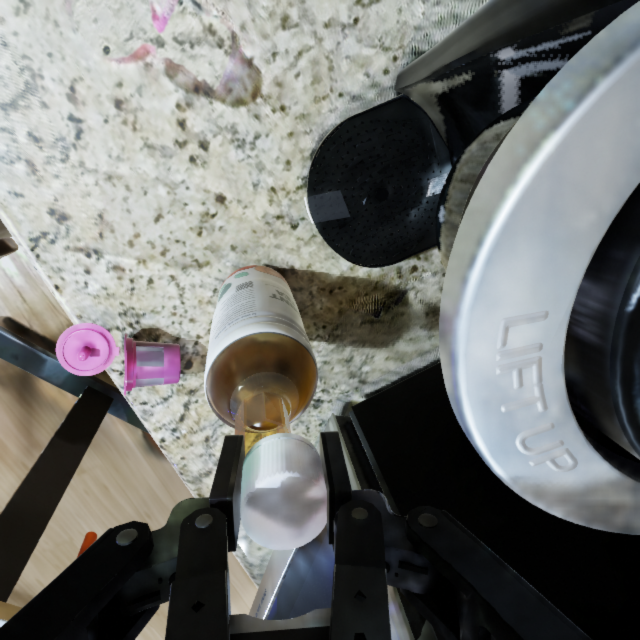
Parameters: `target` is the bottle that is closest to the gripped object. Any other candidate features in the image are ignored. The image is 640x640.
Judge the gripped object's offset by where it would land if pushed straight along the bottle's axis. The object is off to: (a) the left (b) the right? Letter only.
b
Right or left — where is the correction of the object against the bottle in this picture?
Left
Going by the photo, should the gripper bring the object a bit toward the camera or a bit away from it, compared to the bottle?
A bit away from the camera, 7.3 mm.
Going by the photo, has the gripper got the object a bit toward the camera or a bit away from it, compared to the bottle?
A bit toward the camera, 7.3 mm.
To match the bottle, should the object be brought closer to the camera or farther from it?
Farther
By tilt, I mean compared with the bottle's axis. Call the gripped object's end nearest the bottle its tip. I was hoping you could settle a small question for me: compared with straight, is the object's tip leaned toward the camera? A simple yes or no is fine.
No
